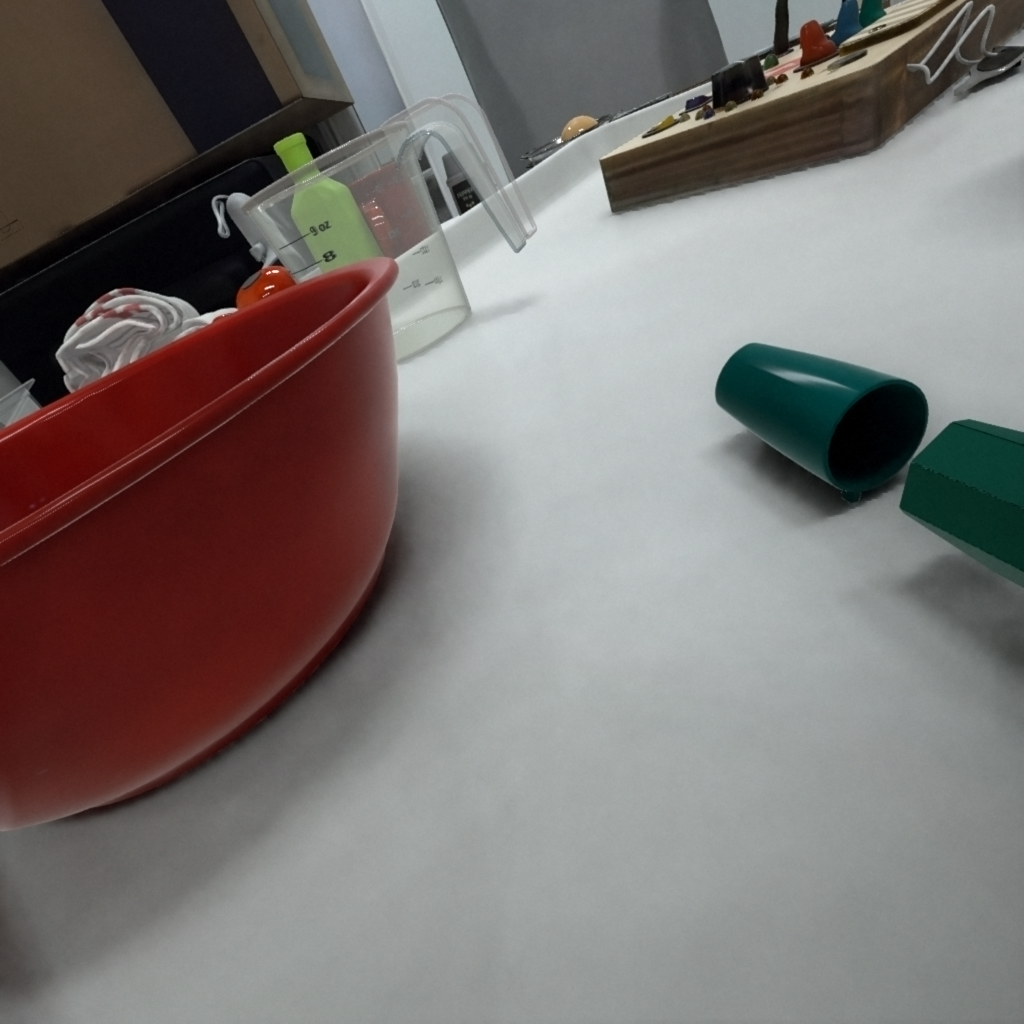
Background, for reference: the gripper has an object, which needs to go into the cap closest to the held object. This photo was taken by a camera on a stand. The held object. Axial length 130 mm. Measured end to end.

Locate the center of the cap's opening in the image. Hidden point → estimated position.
(875, 438)
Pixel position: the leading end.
(956, 475)
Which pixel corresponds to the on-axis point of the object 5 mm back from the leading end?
(995, 492)
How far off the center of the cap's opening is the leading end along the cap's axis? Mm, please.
17.6 mm
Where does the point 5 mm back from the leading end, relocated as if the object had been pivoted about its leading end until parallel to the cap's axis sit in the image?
(995, 493)
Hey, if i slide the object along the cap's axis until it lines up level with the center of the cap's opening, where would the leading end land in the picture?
(849, 427)
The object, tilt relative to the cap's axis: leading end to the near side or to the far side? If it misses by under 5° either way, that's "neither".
neither
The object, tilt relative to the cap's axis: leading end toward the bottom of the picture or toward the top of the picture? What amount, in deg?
Down, 2°
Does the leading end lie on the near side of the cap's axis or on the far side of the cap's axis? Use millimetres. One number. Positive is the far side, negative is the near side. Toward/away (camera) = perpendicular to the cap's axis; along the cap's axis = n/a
-6.0
